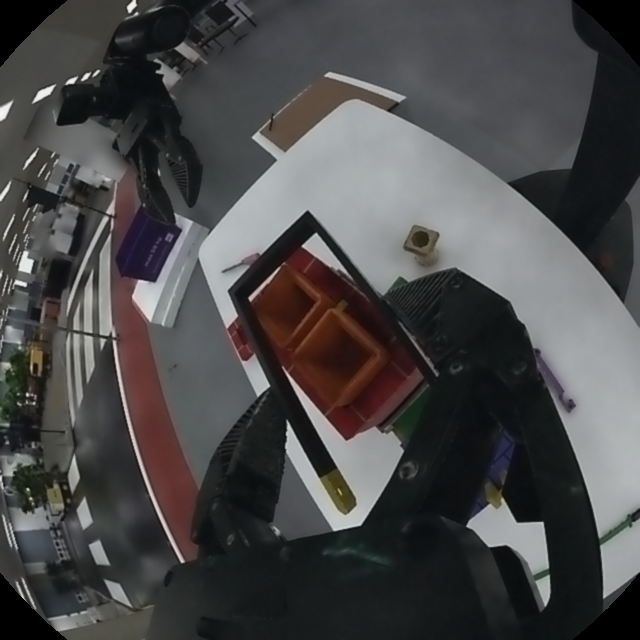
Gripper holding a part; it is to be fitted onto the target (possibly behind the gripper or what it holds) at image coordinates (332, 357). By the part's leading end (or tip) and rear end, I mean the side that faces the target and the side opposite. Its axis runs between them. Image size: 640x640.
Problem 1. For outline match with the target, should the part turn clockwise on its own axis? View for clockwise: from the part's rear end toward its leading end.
No

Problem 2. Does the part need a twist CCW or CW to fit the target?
It needs a 12° twist CCW.

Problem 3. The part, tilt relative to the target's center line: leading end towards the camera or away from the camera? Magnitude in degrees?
0 degrees

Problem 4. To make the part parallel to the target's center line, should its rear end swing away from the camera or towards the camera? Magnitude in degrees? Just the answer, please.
0 degrees

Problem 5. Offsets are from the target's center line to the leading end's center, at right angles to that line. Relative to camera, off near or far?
Near

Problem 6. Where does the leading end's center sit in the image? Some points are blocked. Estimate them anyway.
(335, 353)

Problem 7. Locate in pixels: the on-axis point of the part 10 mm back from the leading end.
(327, 352)

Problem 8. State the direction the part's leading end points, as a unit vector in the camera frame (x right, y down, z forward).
[0.49, 0.18, 0.86]

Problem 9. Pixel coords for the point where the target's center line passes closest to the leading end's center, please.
(330, 356)

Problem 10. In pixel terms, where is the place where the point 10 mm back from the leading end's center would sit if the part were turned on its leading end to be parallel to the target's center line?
(327, 352)

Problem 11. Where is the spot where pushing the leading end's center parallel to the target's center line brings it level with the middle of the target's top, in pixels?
(337, 354)
